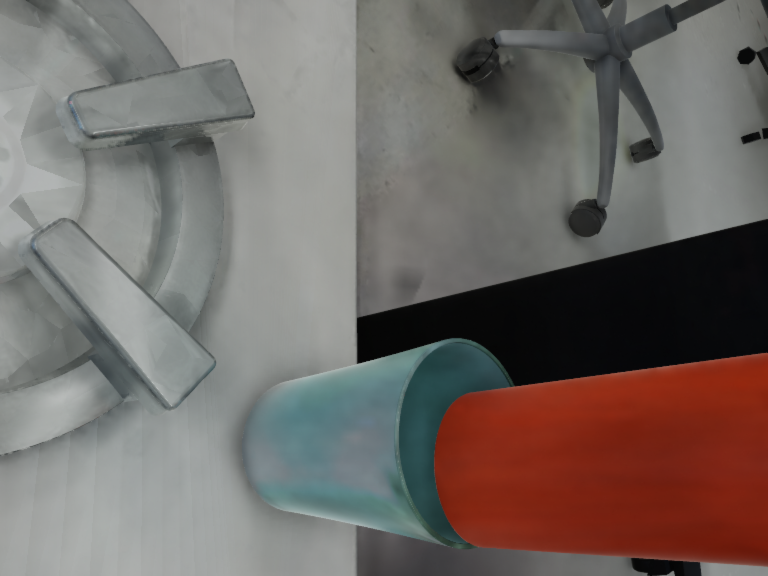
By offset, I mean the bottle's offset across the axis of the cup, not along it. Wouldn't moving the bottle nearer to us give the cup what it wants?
Yes
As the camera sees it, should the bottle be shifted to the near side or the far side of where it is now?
the near side
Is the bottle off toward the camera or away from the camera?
away from the camera
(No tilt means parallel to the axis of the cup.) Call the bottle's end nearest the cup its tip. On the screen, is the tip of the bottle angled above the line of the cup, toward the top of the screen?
No
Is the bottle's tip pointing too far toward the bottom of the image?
Yes
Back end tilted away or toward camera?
away
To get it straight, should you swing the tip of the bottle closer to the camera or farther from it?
farther
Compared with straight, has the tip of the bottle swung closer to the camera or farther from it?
closer
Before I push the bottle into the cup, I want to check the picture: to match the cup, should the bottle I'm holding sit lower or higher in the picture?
higher
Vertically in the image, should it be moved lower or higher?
Higher
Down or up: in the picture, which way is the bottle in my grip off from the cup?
down
